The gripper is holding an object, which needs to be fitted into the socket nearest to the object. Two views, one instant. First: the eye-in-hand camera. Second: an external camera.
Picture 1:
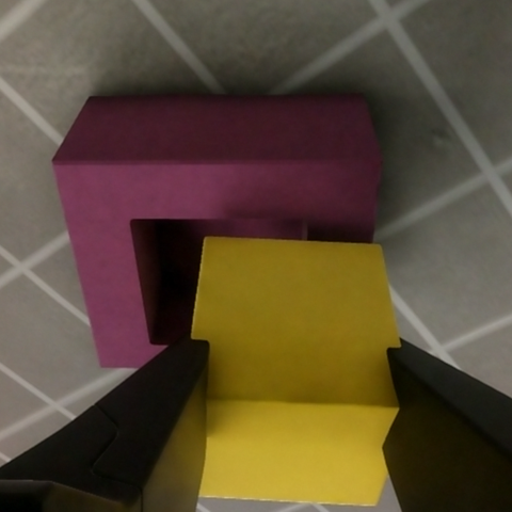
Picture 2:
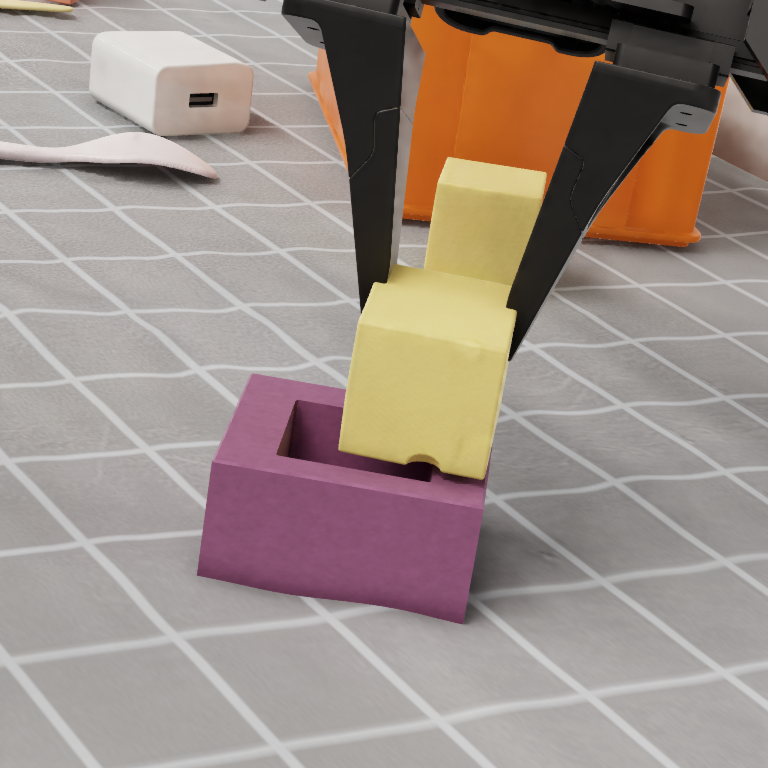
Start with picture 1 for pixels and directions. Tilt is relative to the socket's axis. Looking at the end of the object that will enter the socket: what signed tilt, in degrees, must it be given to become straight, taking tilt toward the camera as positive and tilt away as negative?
-6°
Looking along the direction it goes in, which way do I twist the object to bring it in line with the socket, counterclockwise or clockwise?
Twist it 3° counterclockwise.
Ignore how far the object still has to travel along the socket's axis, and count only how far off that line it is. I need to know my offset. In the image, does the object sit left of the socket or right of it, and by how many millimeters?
Right of it, 13.8 mm
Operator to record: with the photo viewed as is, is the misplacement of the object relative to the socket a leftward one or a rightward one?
Rightward
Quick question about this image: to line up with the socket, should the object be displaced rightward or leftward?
It should be displaced leftward.
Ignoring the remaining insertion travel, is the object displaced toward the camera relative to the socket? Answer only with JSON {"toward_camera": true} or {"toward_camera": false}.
{"toward_camera": true}
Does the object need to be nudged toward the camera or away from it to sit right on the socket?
Away from it
